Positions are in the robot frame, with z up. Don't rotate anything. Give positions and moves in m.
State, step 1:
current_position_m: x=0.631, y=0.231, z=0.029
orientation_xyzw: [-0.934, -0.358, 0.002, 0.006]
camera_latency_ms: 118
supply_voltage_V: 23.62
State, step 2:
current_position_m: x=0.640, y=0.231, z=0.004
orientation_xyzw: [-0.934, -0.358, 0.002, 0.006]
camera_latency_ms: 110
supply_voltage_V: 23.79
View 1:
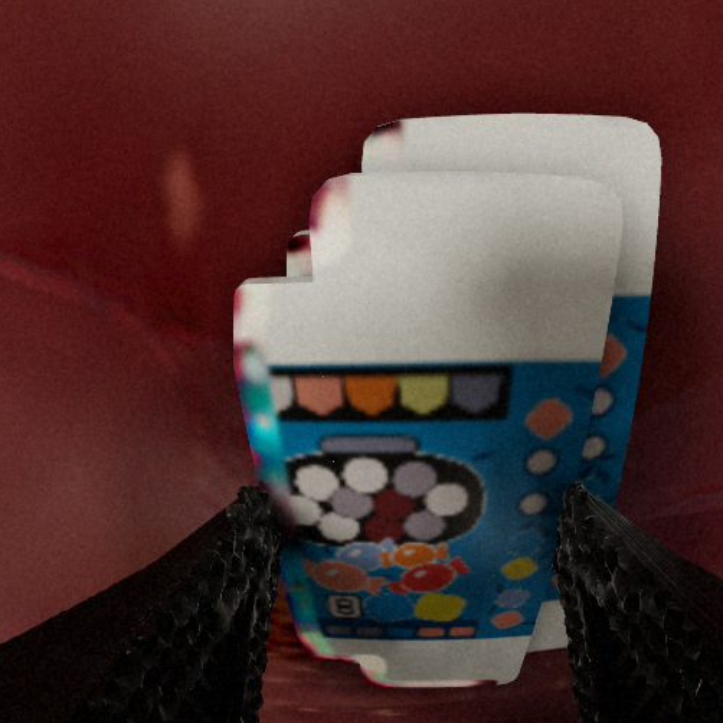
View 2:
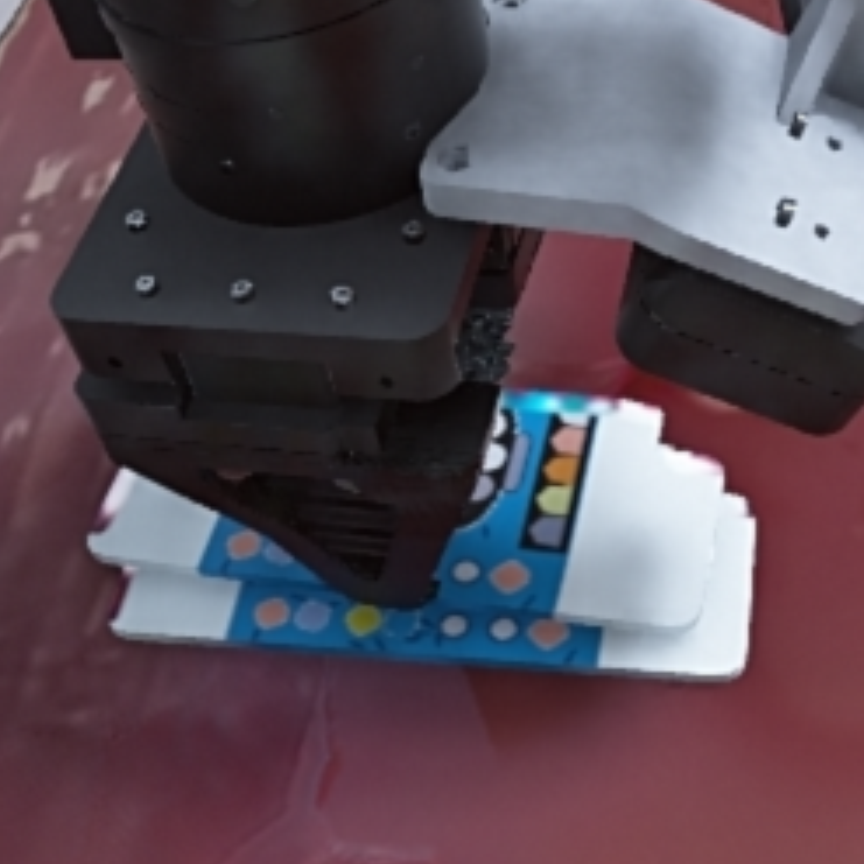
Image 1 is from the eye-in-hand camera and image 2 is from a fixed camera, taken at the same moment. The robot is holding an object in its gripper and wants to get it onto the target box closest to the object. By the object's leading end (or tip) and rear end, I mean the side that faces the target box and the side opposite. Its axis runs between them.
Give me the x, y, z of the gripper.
x=0.640, y=0.231, z=0.004
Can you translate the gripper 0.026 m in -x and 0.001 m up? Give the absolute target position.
x=0.614, y=0.231, z=0.005
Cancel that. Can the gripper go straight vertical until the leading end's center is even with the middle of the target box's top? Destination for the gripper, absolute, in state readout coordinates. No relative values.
x=0.640, y=0.231, z=0.003
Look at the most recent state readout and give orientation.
[-0.934, -0.358, 0.002, 0.006]
